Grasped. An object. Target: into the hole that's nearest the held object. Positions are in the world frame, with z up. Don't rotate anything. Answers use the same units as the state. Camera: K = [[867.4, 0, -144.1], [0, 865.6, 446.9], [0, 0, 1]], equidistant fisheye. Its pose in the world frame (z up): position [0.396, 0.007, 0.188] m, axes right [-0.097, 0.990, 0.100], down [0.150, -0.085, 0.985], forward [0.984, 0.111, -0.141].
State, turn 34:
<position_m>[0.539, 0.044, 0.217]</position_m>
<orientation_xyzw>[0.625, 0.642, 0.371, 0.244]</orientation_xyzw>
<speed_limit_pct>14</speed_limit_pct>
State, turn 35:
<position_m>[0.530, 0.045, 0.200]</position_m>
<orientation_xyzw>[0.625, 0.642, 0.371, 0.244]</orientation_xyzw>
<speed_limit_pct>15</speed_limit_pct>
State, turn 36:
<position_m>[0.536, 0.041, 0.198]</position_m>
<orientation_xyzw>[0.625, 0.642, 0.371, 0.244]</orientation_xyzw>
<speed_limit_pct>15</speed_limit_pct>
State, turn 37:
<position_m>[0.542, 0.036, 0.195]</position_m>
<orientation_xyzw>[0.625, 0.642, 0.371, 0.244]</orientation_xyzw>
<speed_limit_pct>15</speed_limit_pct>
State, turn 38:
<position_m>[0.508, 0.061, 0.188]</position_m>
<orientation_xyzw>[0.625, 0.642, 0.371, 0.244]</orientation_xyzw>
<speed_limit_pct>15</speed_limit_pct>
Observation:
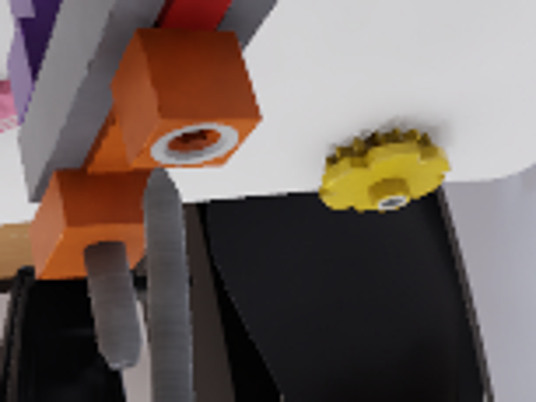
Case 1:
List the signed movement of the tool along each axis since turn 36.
[-0.028, 0.020, -0.010]

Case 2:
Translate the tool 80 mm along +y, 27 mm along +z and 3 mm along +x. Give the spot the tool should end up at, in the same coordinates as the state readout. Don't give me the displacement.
[0.511, 0.141, 0.215]

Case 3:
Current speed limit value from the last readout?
15%
